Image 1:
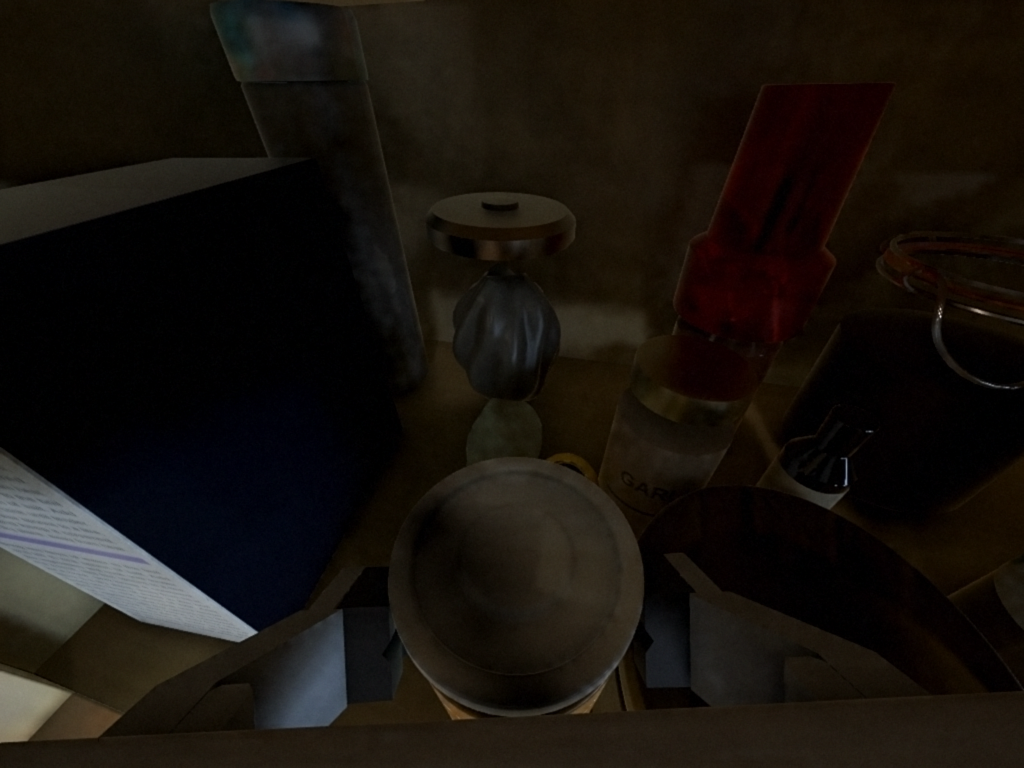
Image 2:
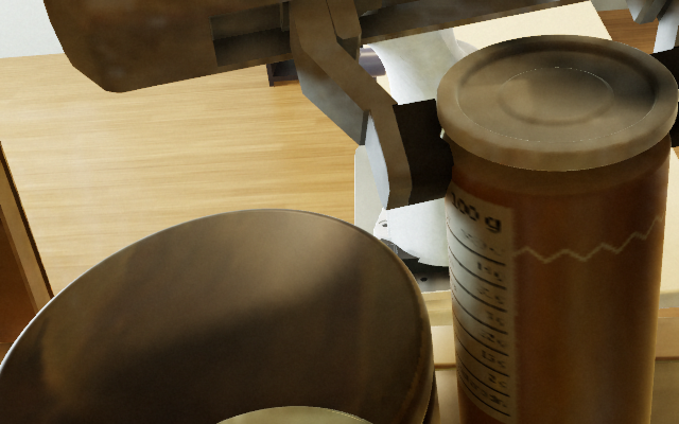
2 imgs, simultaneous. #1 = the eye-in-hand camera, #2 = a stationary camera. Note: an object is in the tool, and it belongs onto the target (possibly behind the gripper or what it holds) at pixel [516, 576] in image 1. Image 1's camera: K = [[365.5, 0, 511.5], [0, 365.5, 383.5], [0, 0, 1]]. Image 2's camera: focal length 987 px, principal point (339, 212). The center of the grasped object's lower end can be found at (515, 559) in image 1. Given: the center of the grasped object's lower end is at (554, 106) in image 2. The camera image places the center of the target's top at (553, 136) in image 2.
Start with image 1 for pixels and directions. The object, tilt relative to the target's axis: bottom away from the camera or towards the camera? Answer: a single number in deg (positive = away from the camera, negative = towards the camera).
-4
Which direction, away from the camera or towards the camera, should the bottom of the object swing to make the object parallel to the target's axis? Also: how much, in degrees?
4° away
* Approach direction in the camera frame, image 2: [0.12, 0.83, 0.54]
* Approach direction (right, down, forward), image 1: [0.02, 0.77, 0.63]
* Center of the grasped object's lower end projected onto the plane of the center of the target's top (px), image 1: (516, 575)
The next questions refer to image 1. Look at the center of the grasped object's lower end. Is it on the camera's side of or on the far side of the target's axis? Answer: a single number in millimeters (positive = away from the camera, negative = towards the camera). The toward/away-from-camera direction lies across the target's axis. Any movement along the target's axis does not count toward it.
0.2
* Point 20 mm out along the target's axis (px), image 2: (553, 50)
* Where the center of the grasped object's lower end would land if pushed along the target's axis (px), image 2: (554, 136)
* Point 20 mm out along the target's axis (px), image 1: (515, 528)
